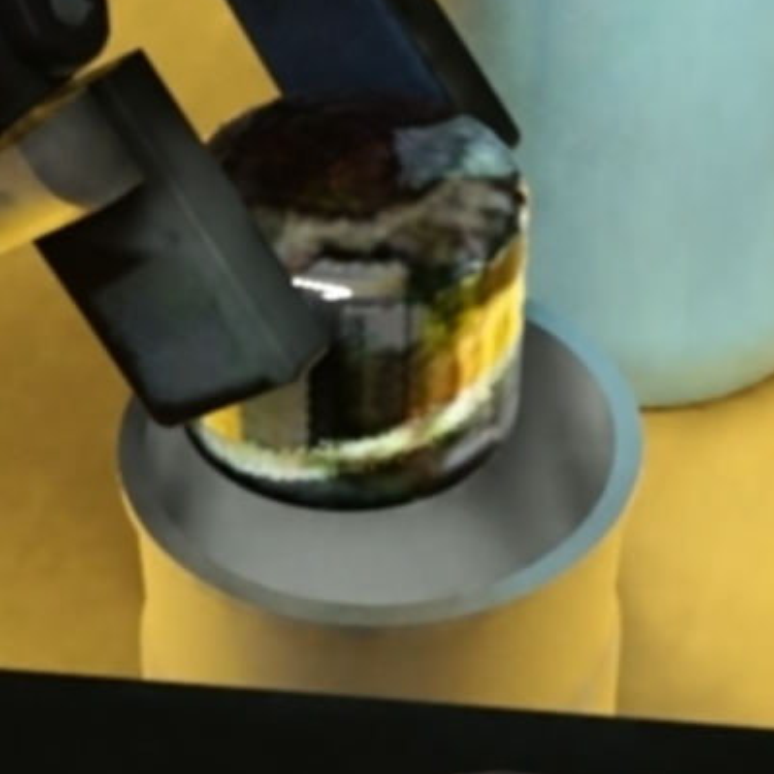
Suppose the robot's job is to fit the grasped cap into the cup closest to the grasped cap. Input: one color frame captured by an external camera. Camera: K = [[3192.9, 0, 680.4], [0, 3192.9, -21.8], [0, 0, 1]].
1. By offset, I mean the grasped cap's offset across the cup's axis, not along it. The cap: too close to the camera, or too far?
Too far
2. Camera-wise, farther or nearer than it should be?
Farther
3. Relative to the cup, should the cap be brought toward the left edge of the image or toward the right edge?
It should be brought toward the right edge.
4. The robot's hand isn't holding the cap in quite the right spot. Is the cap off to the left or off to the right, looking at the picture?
It's off to the left.
